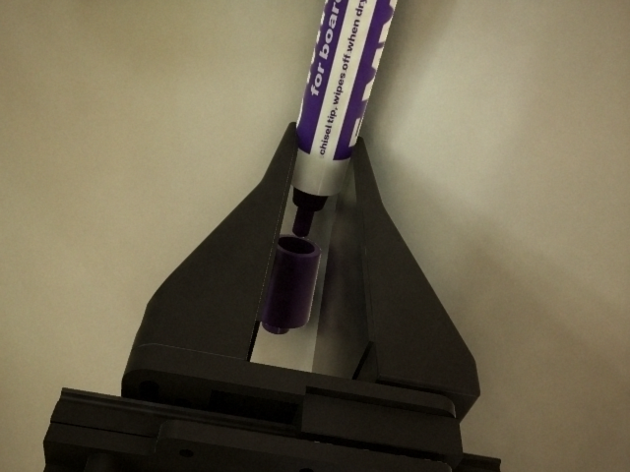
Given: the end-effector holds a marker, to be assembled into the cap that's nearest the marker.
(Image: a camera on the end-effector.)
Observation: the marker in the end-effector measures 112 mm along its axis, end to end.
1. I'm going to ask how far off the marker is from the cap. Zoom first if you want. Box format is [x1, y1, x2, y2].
[220, 110, 390, 280]
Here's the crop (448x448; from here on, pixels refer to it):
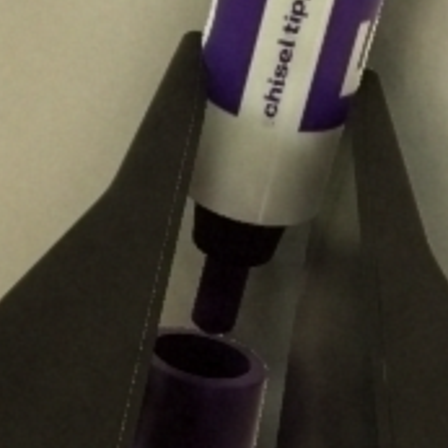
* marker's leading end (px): [209, 335]
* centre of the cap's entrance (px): [201, 355]
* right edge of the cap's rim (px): [250, 367]
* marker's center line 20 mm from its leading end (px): [249, 180]
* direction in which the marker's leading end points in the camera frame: [-0.23, 0.82, 0.52]
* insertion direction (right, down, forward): [-0.23, 0.90, 0.37]
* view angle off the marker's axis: 58.0°
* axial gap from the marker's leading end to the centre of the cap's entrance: 0.12 cm
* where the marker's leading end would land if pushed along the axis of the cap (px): [206, 345]

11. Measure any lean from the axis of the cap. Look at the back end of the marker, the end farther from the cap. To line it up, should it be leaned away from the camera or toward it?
Away

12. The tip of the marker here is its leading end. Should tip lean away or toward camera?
toward

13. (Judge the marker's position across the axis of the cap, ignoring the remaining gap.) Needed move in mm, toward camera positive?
3.3 mm

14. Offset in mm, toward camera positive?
-3.3 mm
